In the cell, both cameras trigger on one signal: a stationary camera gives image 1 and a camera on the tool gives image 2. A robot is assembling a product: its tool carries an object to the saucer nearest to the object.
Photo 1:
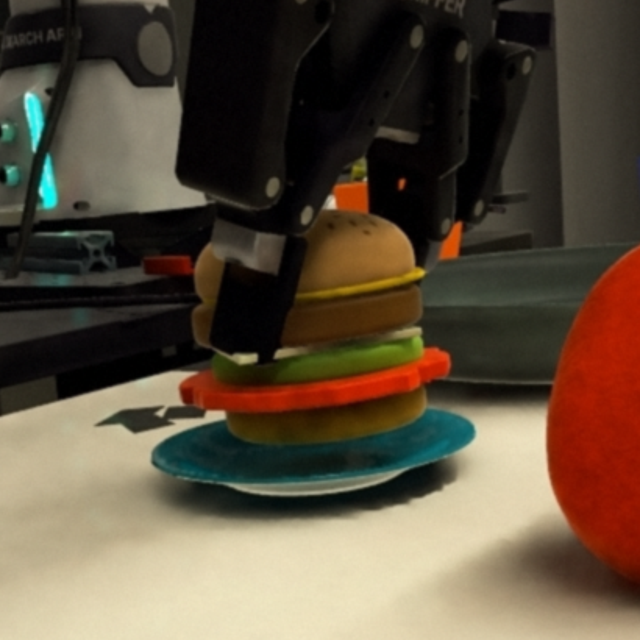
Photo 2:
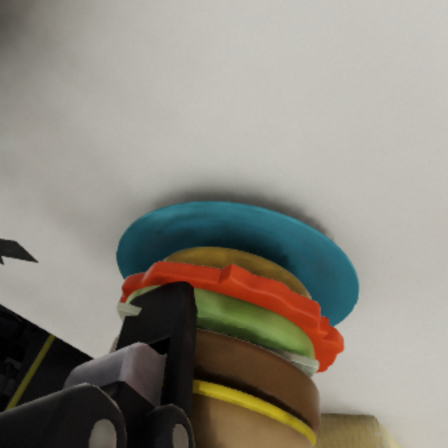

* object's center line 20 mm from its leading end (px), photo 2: (221, 340)
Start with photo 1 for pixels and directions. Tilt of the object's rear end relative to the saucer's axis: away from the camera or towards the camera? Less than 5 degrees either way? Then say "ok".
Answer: ok
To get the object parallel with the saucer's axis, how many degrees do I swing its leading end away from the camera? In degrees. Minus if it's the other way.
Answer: 1.3
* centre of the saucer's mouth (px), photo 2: (232, 289)
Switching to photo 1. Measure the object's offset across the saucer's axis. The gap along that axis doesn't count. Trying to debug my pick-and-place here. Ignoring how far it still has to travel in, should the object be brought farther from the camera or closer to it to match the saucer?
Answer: Closer
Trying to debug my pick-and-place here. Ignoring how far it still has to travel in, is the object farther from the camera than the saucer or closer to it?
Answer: Farther
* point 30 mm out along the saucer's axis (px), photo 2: (219, 365)
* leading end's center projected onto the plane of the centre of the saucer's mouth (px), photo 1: (327, 436)
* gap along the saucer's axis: 3.3 mm
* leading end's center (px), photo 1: (327, 425)
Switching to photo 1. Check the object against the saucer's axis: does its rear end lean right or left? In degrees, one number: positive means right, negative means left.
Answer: -1.2
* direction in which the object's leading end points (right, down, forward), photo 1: [0.10, 0.98, 0.16]
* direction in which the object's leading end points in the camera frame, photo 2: [0.21, -0.70, 0.69]
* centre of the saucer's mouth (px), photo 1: (312, 438)
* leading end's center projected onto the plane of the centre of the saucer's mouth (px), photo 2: (233, 282)
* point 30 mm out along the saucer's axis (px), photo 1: (304, 341)
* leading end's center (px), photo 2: (232, 290)
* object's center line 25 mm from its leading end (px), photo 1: (319, 345)
